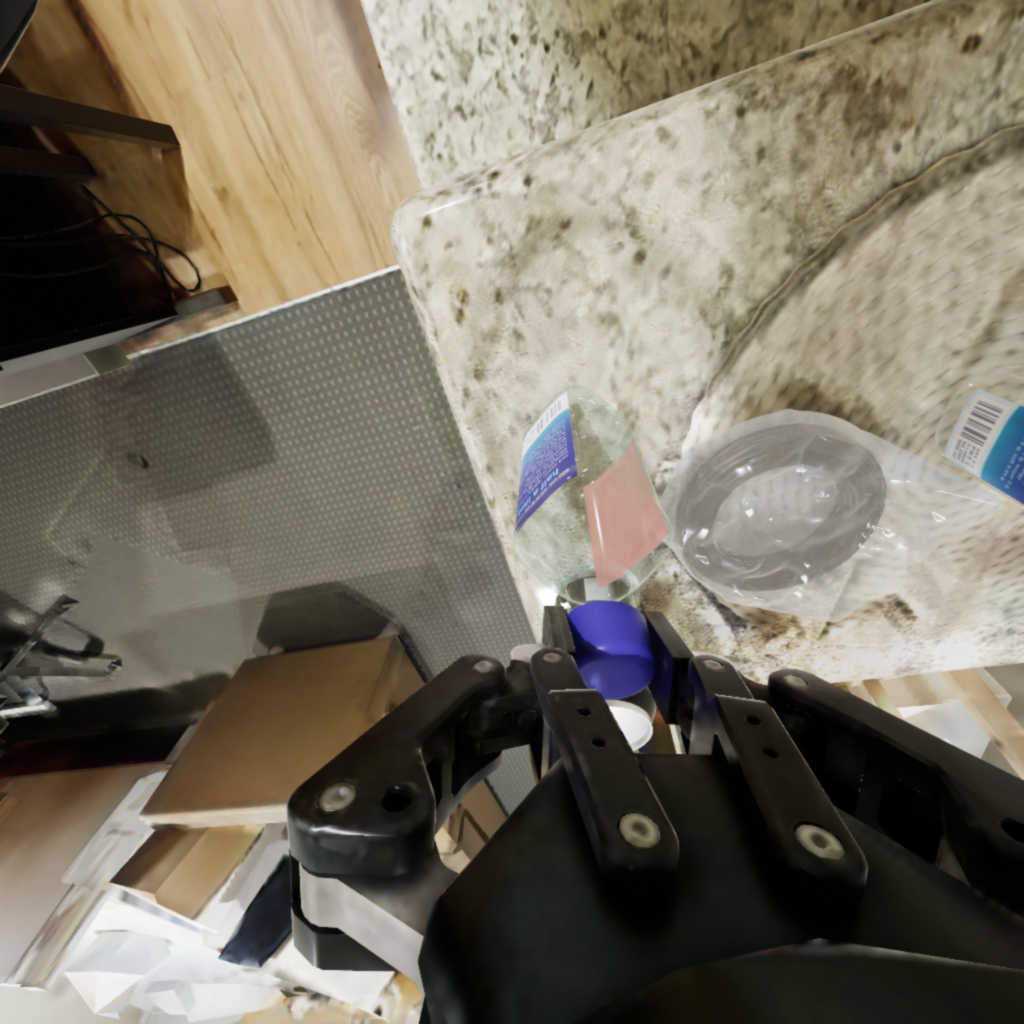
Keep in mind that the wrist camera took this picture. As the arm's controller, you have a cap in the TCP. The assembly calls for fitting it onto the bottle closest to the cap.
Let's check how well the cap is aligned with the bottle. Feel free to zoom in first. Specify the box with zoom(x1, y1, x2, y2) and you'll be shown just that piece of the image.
zoom(520, 580, 680, 740)
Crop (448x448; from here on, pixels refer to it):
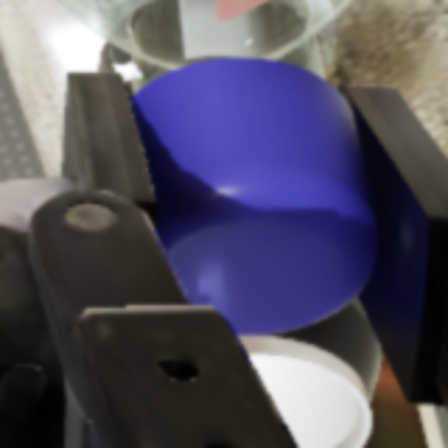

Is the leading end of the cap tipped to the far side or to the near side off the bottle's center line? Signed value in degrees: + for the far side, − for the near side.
-3

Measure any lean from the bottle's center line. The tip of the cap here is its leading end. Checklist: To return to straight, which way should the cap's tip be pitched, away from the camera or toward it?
The tip should be pitched 3° away from the camera.

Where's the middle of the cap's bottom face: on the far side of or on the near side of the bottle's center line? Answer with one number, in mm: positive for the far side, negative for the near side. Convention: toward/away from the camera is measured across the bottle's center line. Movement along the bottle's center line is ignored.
0.4

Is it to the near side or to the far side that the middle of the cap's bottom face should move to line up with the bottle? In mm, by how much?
near side, 0.4 mm

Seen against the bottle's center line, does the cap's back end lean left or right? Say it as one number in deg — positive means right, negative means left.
1

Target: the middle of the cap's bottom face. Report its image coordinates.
x=231, y=139

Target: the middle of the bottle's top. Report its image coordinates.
x=232, y=114

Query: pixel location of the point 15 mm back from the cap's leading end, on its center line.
x=247, y=239

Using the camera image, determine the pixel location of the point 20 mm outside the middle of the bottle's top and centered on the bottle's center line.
x=251, y=242

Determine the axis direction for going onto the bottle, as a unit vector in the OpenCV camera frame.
[0.06, -0.55, 0.83]

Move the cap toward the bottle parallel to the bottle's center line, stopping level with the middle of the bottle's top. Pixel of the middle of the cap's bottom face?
x=228, y=117
